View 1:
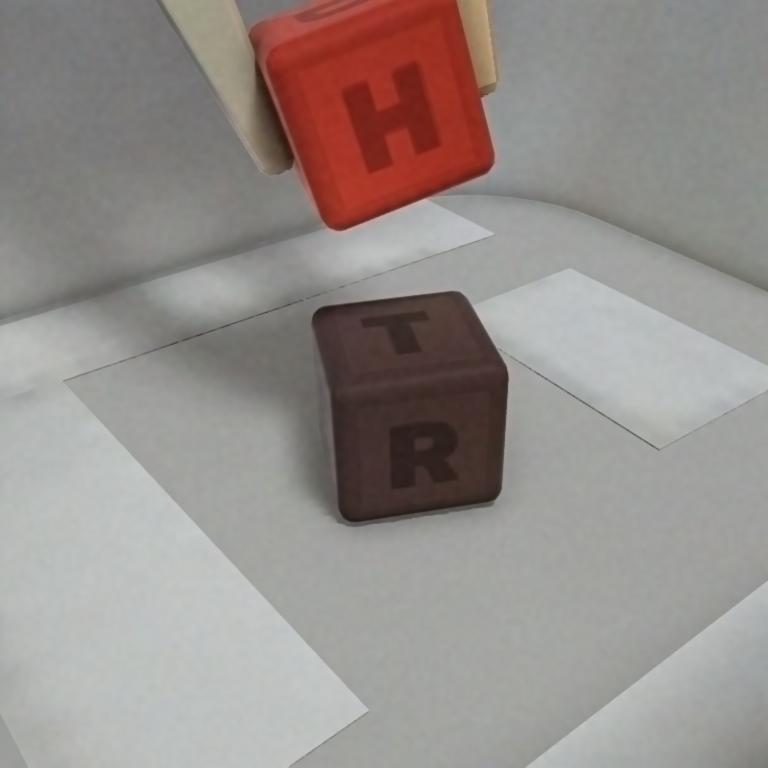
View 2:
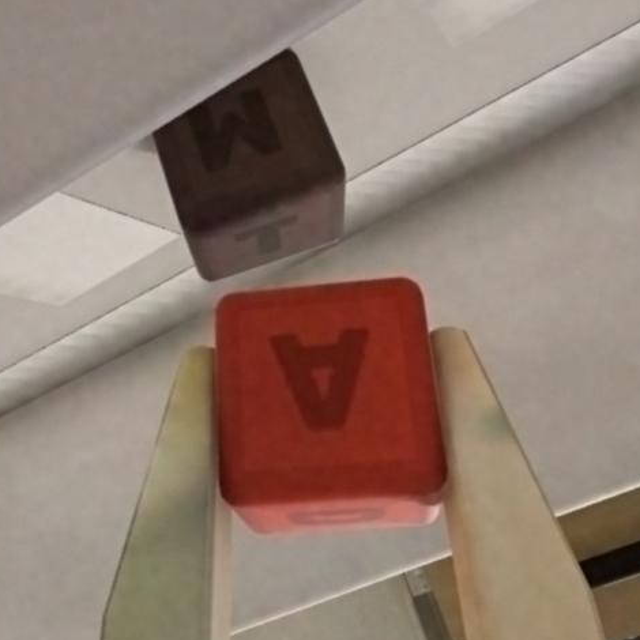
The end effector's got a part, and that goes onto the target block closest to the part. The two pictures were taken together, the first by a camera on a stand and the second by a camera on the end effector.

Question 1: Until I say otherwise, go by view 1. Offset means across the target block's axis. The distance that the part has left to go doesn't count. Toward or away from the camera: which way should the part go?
Toward the camera

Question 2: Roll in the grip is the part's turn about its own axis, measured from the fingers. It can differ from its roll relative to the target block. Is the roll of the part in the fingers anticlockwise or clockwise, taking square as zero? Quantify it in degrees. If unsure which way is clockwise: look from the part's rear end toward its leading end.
Anticlockwise, 2°

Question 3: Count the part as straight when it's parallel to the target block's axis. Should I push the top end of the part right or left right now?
Right

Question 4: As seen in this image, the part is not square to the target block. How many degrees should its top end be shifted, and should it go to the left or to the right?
16 degrees, to the right

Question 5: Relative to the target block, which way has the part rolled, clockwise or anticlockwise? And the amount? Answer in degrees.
Anticlockwise, 3°

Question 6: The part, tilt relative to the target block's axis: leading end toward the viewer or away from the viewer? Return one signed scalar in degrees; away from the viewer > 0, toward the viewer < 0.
0
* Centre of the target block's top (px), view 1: (404, 332)
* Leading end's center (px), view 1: (395, 181)
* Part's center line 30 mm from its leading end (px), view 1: (347, 29)
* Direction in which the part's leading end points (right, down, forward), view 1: [0.30, 0.80, 0.53]
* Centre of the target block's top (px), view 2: (272, 237)
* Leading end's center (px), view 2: (321, 315)
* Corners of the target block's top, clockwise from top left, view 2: (187, 231), (346, 178), (343, 242), (207, 287)
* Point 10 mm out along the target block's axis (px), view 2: (287, 280)
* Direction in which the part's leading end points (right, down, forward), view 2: [-0.04, -0.87, 0.49]
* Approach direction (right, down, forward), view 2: [-0.30, -0.85, 0.44]
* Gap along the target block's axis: 24.6 mm
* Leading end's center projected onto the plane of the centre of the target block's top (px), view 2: (277, 198)
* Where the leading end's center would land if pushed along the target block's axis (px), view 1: (397, 290)

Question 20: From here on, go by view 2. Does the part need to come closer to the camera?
No.
